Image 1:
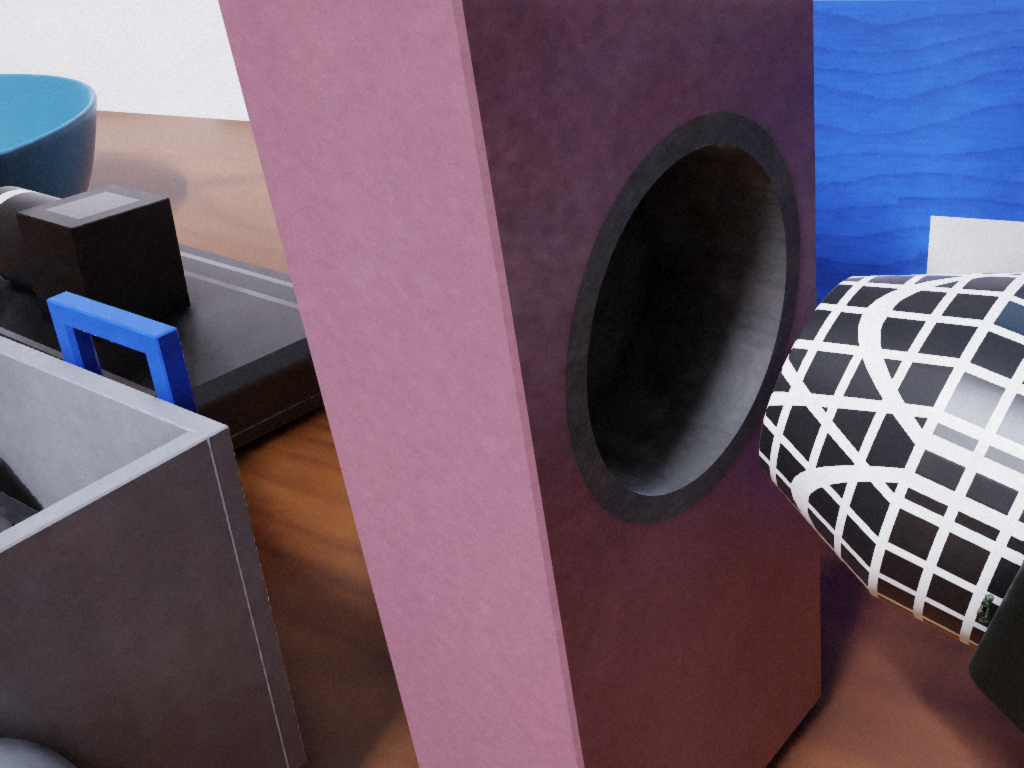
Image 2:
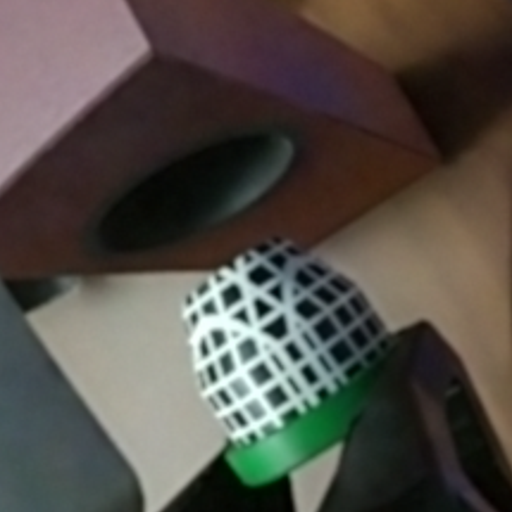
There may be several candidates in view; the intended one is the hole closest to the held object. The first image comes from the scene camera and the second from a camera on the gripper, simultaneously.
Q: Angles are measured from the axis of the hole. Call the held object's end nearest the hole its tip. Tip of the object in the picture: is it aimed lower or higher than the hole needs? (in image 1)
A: higher

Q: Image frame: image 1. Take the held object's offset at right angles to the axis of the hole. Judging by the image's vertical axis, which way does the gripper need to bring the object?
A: Up

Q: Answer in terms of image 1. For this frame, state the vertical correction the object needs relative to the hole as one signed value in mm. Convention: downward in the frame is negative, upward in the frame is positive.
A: +2.5 mm

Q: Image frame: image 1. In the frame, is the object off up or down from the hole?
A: down

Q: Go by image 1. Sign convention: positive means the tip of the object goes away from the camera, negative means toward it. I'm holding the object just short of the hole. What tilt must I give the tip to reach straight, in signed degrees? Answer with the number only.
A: 9.0

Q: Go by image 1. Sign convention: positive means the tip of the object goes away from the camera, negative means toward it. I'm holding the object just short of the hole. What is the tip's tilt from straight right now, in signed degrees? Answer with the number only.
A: -9.0

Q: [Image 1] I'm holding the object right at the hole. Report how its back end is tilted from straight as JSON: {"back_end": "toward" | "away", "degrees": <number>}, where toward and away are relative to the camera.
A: {"back_end": "away", "degrees": 9.0}
